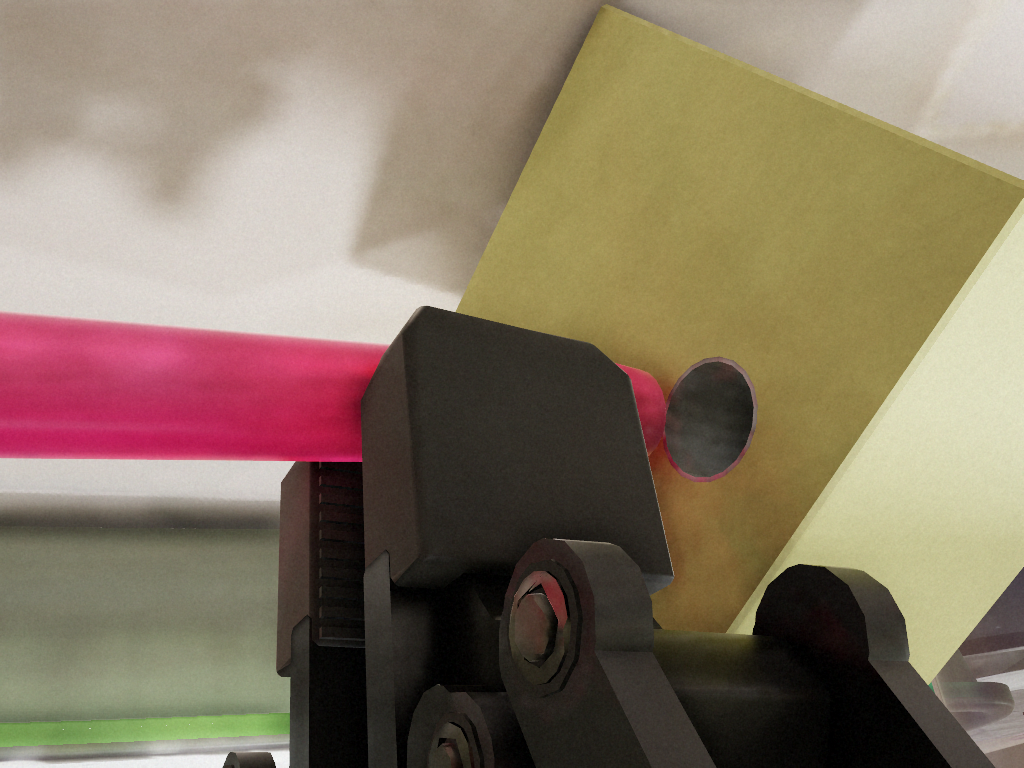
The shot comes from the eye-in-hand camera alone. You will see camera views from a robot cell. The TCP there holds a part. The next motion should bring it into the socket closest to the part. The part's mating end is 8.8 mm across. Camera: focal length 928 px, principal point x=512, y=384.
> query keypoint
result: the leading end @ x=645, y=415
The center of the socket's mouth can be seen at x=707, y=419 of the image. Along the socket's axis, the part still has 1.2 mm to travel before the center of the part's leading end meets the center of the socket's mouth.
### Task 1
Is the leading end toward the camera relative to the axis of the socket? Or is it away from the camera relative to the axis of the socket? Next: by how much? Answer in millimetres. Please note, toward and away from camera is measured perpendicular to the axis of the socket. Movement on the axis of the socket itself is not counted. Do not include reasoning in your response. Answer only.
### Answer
Away, 6.3 mm
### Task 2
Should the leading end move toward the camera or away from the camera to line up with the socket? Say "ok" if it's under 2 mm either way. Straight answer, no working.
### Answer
Toward
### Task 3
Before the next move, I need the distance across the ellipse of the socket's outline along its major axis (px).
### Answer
118 px
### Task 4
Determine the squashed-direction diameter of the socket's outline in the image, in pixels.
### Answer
86 px
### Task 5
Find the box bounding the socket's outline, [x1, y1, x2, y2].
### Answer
[665, 361, 753, 477]
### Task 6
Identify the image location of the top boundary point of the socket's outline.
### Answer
x=721, y=361
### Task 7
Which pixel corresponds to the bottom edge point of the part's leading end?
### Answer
x=639, y=460
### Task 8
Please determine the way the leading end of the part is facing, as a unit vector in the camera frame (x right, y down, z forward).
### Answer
[0.84, 0.05, 0.54]
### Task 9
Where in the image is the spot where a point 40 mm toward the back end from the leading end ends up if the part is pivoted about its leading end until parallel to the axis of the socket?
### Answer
x=204, y=307
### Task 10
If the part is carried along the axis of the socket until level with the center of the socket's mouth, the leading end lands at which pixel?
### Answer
x=655, y=417
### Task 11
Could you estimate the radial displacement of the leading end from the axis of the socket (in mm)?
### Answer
6.4 mm
